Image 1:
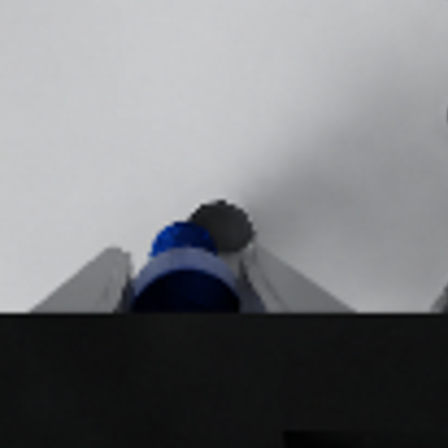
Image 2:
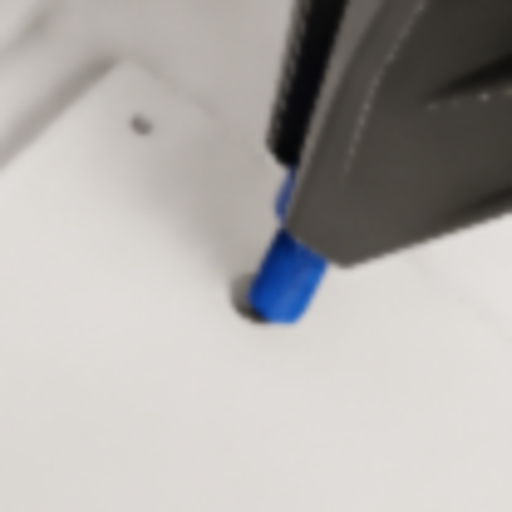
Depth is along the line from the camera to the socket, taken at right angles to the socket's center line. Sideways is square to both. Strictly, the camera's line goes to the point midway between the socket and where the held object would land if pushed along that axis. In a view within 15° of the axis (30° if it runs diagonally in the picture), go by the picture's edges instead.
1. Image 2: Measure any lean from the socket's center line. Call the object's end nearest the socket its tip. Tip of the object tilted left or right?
Right
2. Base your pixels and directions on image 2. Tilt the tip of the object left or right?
Left
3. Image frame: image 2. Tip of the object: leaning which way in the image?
Right
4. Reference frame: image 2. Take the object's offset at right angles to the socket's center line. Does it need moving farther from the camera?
Yes.
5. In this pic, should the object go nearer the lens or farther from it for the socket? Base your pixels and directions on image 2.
Farther
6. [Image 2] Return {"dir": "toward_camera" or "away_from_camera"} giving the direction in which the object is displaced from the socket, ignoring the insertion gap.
{"dir": "toward_camera"}
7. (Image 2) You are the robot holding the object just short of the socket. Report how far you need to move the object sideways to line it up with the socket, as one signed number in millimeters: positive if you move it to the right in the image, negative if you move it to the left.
-2.4 mm
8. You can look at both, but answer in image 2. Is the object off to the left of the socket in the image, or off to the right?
It's off to the right.
